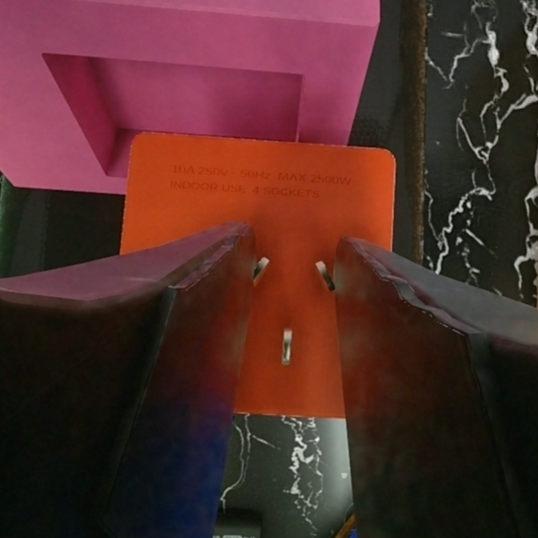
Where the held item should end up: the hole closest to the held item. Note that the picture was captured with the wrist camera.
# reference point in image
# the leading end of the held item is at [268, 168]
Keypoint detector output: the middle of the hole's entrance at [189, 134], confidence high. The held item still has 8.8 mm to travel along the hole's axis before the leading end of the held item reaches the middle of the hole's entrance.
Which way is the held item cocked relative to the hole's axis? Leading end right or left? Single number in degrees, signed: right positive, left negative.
-2
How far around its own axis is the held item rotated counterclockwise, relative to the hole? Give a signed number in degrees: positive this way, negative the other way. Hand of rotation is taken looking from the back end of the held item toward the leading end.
1
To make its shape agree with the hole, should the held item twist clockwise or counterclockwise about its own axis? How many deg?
Clockwise, 1°
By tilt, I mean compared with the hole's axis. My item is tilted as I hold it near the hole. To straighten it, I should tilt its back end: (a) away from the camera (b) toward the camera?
b
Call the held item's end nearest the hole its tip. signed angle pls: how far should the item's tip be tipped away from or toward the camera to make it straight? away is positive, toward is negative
+17°
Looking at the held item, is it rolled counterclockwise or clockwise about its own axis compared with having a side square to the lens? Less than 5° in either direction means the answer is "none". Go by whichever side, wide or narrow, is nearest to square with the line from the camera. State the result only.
none
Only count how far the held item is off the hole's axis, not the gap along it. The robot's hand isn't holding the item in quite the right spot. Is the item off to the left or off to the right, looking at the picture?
It's off to the right.
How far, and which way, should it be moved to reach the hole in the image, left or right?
23 mm left
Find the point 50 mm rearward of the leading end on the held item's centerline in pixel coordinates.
[255, 351]
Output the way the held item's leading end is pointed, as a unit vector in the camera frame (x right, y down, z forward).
[0.06, -0.99, 0.11]
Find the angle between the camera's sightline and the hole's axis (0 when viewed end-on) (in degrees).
58°
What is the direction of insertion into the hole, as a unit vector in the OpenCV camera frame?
[0.04, -0.92, 0.39]
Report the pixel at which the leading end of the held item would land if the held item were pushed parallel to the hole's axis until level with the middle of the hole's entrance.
[270, 141]
